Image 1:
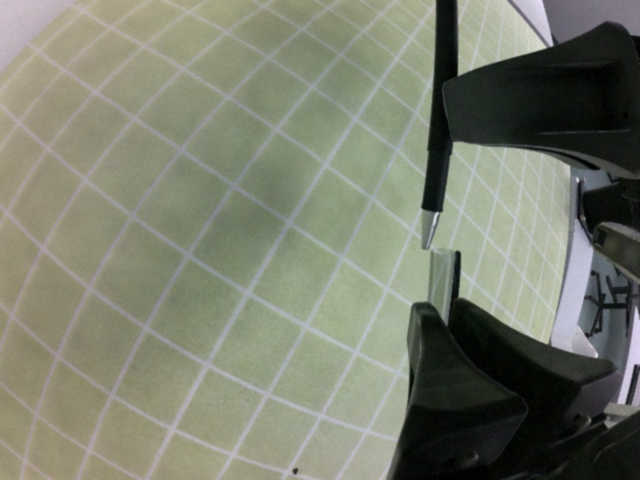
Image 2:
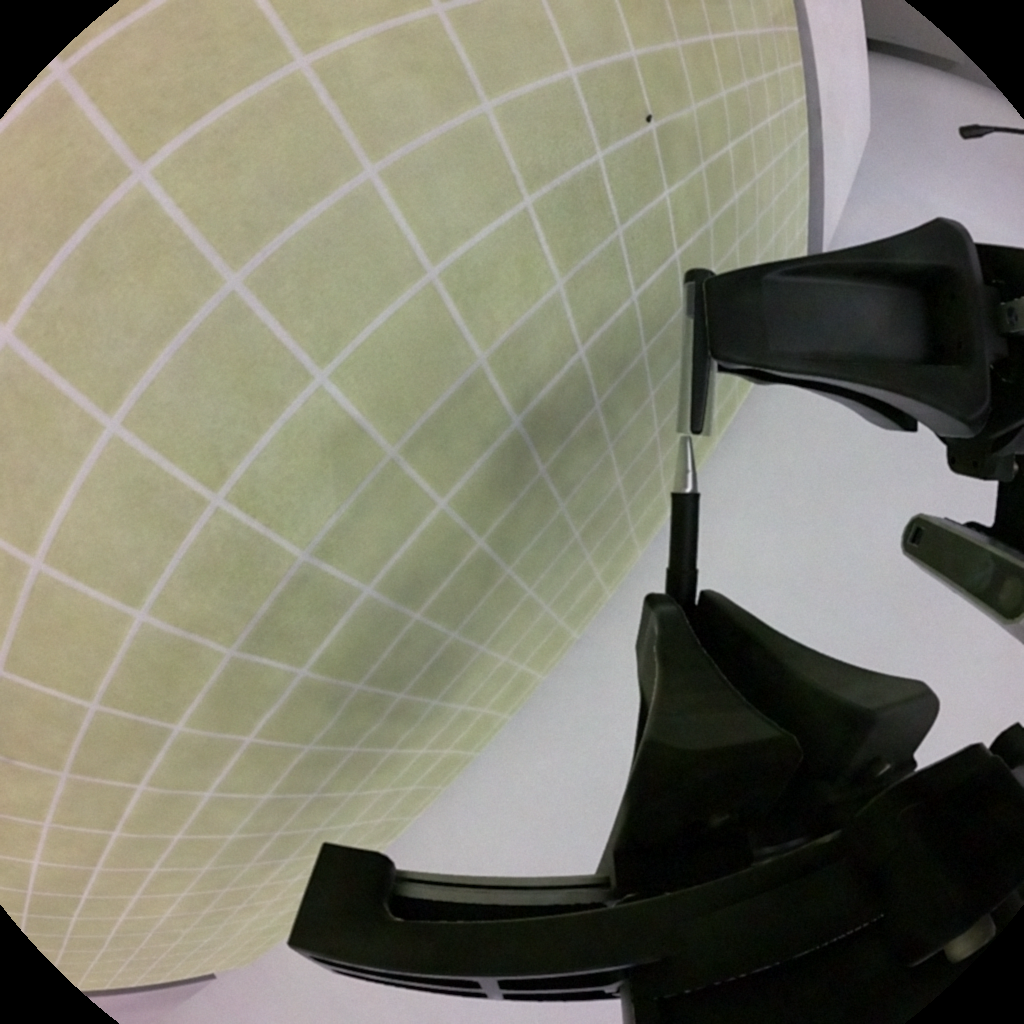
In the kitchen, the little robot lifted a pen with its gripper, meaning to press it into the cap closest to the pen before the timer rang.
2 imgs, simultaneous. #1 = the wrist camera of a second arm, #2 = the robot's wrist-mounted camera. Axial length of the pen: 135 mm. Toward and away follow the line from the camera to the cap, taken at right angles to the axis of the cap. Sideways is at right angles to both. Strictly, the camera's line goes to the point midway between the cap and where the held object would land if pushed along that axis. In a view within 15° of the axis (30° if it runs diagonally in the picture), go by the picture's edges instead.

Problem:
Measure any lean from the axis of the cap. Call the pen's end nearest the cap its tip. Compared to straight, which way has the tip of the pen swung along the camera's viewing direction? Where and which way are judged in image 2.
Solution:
Away from the camera
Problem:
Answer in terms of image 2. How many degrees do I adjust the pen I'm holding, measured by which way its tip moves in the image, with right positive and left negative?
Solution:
6°
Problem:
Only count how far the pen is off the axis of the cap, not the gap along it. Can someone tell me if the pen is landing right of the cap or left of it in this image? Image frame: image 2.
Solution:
It's landing left of it.
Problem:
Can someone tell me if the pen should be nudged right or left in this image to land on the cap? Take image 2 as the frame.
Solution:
It should be nudged right.
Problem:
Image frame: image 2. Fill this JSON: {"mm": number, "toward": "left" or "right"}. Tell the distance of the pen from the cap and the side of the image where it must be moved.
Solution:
{"mm": 2, "toward": "right"}
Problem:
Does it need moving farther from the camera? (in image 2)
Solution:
No.
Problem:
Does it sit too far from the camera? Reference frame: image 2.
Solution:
Yes.
